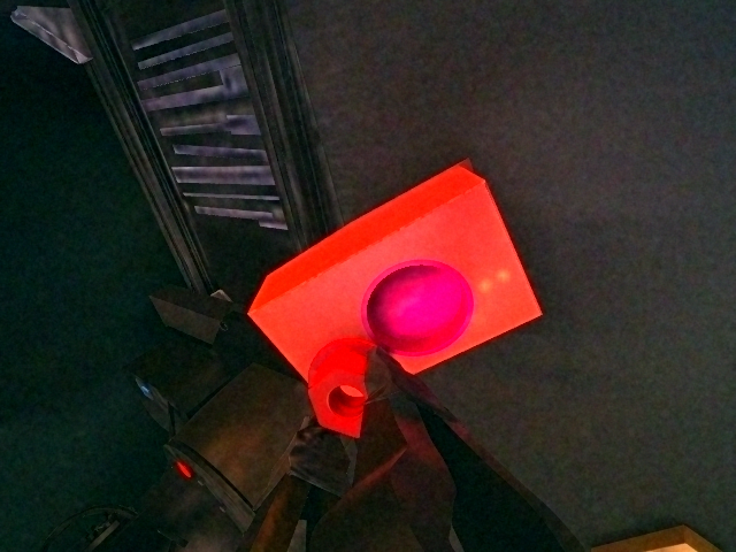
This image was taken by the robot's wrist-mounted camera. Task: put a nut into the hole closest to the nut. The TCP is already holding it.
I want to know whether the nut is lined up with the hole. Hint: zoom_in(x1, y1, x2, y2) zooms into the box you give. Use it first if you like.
zoom_in(200, 220, 520, 540)
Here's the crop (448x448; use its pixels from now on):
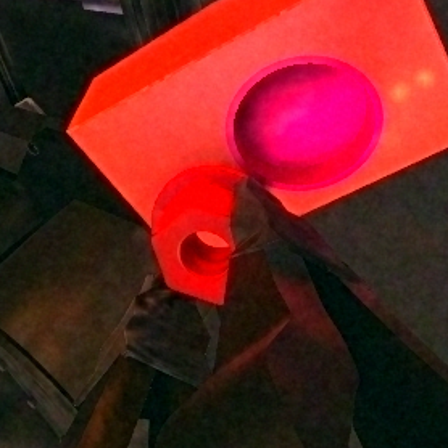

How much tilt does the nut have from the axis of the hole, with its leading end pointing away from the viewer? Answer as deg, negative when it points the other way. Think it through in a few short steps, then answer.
Leading end at (217, 225)
10 mm back along its center line: (208, 247)
If it were straight, that would be at (217, 254)
The difference has a component of 6.8 px toward the viewer
At about 3.11 px/mm, that's 6.8 / 3.11 = 2.2 mm
Its rear end leans asin(2.2 / 10) = 13° that way, so its leading end points away from the viewer
Final answer: 13

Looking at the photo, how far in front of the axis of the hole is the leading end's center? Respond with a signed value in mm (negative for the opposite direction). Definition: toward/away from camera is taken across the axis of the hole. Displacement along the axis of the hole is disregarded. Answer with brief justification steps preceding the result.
Leading end at (217, 225), hole at (304, 128)
Gap along the axis ≈ 13.6 mm
Pushed straight in, it lands at (217, 191)
Its miss has a component of 52.0 px away from the viewer
Scale that way ≈ 2.97 px/mm
Offset = 52.0 / 2.97 = 17.5 mm
Final answer: -17.5
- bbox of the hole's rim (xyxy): [233, 63, 374, 185]
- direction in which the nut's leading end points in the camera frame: [0.17, -0.24, 0.95]
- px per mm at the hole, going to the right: 3.7
